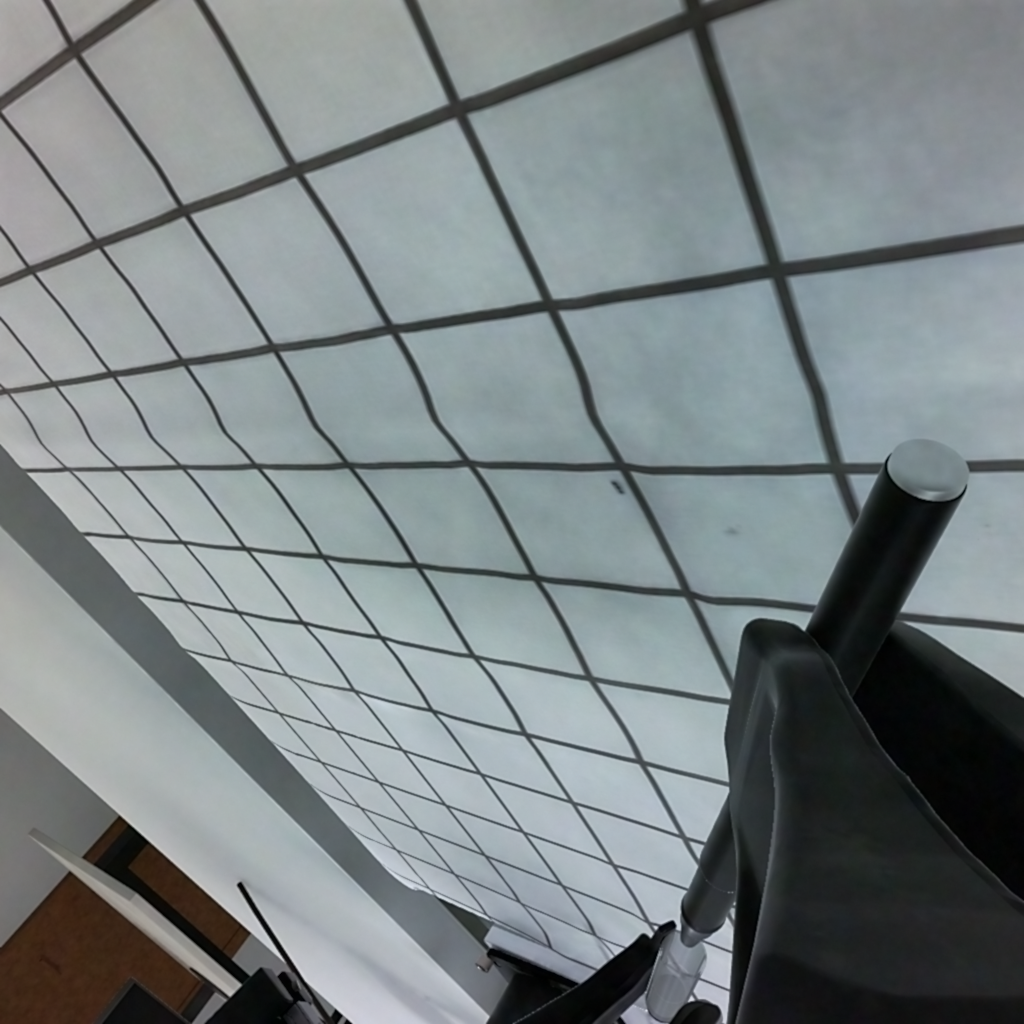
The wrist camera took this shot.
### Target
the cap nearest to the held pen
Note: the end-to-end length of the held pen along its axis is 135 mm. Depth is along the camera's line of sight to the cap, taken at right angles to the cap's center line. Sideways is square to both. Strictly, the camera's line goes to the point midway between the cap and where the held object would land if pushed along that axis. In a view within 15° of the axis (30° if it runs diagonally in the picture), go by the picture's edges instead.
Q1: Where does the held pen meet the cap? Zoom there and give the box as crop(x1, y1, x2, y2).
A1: crop(630, 880, 760, 1010)
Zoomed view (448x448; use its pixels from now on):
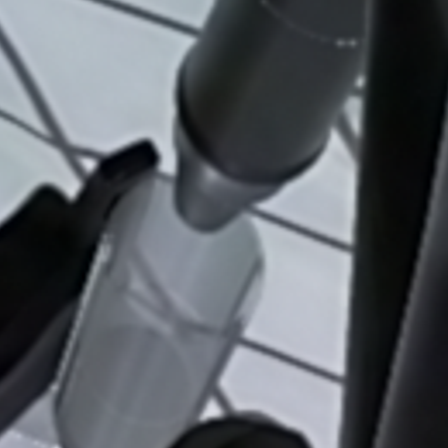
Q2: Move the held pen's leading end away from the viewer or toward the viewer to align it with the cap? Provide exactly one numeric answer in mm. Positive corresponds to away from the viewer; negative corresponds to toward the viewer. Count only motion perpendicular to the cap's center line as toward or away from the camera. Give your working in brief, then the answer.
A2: Leading end at (202, 203), cap at (185, 257)
Gap along the axis ≈ 11.6 mm
Pushed straight in, it lands at (180, 259)
Its miss has a component of 3.9 px toward the viewer
Scale that way ≈ 16.58 px/mm
Offset = 3.9 / 16.58 = 0.2 mm
Answer: 0.2
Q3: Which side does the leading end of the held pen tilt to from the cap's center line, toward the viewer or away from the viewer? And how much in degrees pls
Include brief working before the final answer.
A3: Leading end at (202, 203)
20 mm back along its center line: (267, 75)
If it were straight, that would be at (246, 94)
The difference has a component of 27.2 px away from the viewer
At about 18.25 px/mm, that's 27.2 / 18.25 = 1.5 mm
Its rear end leans asin(1.5 / 20) = 4° that way, so its leading end points toward the viewer
Answer: 4 deg toward
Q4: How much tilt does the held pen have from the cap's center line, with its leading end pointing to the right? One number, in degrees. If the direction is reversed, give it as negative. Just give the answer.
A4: -2
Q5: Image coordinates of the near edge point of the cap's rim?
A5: (156, 327)
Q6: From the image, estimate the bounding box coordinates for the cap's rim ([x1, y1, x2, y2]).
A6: [110, 180, 259, 336]
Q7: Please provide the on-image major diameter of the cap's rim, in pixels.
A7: 162
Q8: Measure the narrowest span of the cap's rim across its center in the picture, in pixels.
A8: 142
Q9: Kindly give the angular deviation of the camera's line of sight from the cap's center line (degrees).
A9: 17
